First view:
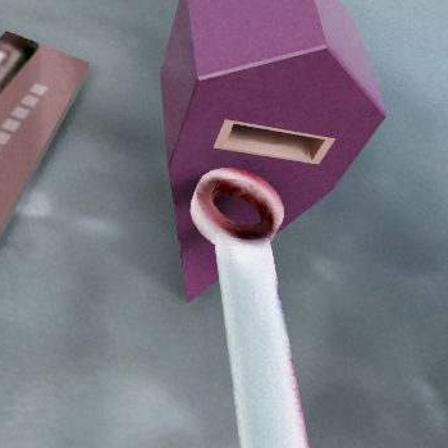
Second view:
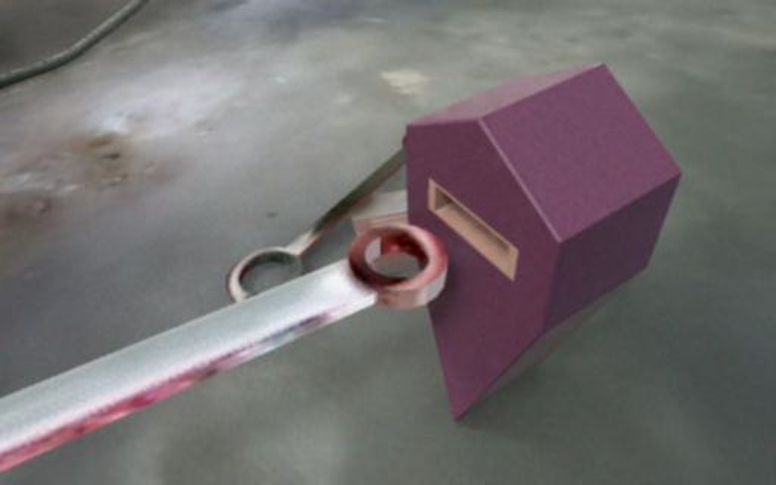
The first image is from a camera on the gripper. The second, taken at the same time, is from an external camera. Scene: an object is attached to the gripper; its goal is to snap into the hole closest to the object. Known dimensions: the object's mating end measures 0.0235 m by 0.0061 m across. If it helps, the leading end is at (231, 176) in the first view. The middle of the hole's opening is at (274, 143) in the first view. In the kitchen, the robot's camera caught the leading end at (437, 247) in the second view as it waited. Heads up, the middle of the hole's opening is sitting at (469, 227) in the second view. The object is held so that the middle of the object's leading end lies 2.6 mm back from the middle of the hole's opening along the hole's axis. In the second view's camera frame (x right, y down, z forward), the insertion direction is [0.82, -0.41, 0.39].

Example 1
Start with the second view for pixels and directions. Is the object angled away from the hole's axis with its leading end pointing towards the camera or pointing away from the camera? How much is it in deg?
away, 3°
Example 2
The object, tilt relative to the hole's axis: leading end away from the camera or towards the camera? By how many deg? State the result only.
away, 3°
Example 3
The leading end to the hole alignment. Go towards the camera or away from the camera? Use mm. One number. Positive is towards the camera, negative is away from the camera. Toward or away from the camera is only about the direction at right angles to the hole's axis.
+14
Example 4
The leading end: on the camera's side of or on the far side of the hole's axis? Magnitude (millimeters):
far side, 14 mm
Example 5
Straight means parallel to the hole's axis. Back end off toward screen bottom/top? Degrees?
Toward screen top, 4°
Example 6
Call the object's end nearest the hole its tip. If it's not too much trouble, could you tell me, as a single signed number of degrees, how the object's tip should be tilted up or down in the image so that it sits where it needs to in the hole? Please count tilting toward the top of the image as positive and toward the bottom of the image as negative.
+4°
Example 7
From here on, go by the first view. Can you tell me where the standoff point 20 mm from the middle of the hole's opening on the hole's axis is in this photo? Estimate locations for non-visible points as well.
(287, 205)
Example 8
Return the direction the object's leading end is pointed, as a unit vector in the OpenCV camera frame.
[-0.11, -0.85, 0.51]
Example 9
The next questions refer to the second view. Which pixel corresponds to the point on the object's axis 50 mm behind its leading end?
(247, 329)
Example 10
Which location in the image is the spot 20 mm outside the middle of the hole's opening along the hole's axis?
(397, 265)
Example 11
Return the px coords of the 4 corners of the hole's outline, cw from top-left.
(435, 185), (509, 246), (505, 272), (434, 211)
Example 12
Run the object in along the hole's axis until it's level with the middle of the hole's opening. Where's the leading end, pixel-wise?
(445, 243)
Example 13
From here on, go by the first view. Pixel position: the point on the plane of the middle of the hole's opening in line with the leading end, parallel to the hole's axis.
(230, 169)
